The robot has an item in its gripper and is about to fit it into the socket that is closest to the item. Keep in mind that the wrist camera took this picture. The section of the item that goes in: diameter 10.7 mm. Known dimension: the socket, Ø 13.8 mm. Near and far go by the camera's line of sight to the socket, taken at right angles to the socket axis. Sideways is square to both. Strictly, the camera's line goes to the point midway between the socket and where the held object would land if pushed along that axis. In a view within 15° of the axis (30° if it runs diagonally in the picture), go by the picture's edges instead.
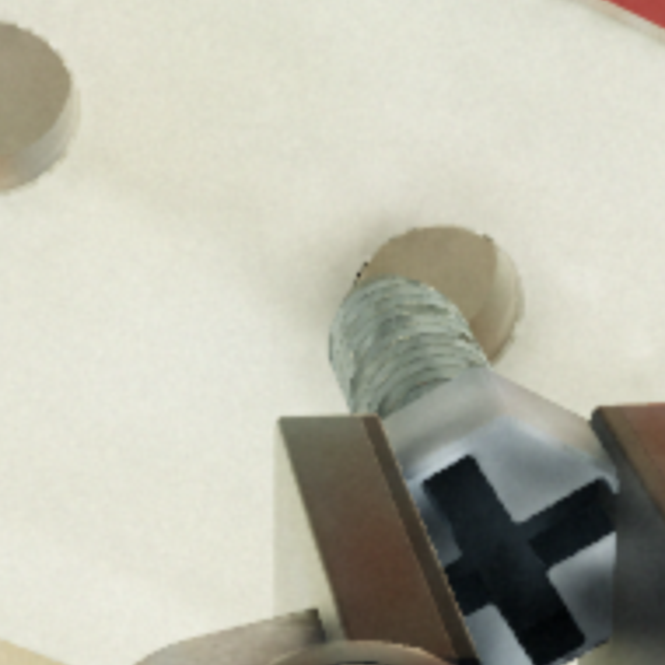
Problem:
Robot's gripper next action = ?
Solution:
Swing the item's tail end 2 degrees further from the camera, pivoting on its leading end. Move the item 4 mm to the right and 2 mm further from the camera. Then slide it straight in.
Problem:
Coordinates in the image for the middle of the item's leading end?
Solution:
x=382, y=313
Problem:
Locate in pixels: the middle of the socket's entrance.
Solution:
x=436, y=308
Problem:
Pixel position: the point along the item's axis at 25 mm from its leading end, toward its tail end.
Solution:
x=434, y=419
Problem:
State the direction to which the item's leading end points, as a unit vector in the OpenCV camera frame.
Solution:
[-0.03, -0.32, 0.95]
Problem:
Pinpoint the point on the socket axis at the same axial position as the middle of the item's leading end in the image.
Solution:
x=440, y=315
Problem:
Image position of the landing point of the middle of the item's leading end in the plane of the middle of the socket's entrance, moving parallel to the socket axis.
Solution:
x=379, y=306
